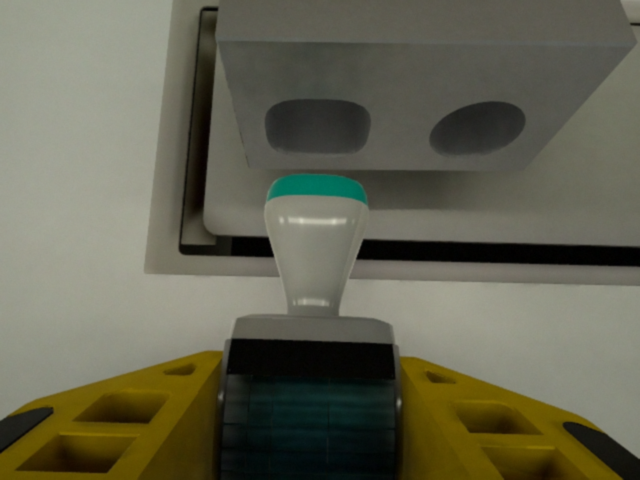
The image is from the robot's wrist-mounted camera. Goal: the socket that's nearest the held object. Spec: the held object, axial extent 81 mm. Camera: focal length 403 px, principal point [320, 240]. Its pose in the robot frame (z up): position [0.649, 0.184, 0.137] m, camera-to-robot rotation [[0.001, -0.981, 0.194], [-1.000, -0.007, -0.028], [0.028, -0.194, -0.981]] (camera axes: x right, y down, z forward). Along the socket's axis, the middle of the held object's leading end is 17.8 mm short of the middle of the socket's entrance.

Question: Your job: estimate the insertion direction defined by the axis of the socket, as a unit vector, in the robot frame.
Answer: [0.98, 0.00, -0.20]
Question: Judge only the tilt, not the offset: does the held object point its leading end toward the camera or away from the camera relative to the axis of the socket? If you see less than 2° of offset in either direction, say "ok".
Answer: ok
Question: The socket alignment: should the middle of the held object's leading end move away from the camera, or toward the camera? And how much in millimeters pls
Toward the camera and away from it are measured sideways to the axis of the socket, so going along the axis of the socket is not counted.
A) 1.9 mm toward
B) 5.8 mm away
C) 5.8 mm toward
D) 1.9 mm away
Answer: A
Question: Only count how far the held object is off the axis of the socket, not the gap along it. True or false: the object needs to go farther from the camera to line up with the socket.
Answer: False
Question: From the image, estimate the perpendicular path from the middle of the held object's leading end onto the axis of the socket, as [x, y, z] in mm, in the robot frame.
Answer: [0.4, 0.0, 1.9]
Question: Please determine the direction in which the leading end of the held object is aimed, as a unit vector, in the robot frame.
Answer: [0.98, -0.03, -0.21]
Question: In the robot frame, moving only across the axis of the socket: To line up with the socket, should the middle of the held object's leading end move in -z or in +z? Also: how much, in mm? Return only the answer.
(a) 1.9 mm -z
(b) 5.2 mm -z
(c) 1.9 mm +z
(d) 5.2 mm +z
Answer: c
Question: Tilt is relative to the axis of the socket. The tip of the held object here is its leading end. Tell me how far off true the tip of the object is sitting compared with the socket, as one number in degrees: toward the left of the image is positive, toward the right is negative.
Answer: -2°
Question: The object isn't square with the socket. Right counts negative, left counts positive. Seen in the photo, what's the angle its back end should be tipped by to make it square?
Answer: -2°
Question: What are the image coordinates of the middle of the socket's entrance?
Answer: [317, 131]
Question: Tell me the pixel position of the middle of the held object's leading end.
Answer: [317, 188]
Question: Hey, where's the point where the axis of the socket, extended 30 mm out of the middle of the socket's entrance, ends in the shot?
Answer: [317, 225]
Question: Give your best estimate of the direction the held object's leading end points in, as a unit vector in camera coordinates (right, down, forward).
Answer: [0.03, -0.92, 0.40]
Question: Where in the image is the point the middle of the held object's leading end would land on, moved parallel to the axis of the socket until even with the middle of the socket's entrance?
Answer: [317, 135]
